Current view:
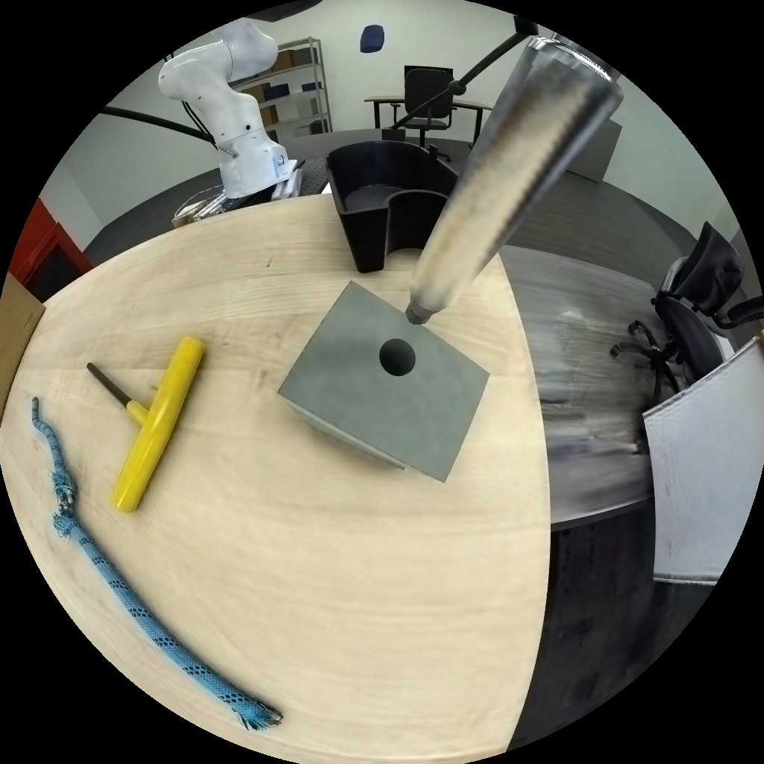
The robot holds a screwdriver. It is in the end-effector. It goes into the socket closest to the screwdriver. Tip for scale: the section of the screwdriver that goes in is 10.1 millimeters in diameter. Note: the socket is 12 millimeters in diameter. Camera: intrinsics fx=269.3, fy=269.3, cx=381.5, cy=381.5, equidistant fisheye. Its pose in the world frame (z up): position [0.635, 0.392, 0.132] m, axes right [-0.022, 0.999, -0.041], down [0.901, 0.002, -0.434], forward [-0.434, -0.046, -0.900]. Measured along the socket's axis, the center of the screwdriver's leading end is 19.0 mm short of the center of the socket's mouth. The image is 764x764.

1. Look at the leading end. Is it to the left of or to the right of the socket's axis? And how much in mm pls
2.9 mm left
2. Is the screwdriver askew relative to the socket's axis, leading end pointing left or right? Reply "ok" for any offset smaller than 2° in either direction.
Right
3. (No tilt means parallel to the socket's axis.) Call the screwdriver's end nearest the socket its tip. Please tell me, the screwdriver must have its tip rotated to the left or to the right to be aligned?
To the left.
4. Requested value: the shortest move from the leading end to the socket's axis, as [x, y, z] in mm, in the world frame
[4.3, 2.8, -2.4]
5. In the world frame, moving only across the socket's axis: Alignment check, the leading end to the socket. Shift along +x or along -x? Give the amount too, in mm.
4.3 mm +x
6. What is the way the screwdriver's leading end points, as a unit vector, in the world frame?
[-0.22, -0.21, -0.95]
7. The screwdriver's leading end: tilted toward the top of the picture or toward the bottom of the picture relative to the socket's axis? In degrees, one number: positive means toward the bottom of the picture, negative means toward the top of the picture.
4
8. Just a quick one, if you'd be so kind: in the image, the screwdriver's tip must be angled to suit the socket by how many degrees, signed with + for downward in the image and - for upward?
-4°
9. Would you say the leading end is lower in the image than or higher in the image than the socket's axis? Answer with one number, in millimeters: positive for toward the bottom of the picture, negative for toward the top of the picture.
-4.8
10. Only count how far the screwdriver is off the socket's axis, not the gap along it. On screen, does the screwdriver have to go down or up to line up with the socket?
Down
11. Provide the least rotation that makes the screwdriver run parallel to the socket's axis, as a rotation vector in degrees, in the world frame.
[-8, 4, 1]
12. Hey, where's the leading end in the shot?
[413, 320]
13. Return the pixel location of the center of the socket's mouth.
[397, 357]
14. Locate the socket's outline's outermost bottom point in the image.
[398, 376]
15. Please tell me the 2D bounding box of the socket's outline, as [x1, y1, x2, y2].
[379, 338, 415, 376]
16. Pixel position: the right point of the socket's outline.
[415, 358]
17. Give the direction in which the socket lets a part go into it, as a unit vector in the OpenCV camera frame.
[-0.29, 0.14, 0.95]
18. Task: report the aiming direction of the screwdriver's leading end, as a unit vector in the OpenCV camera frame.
[-0.17, 0.21, 0.96]
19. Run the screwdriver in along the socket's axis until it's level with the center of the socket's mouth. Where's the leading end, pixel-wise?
[388, 341]
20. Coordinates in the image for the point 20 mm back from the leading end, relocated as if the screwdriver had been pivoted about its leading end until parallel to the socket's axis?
[455, 283]
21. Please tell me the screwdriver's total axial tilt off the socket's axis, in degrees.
9
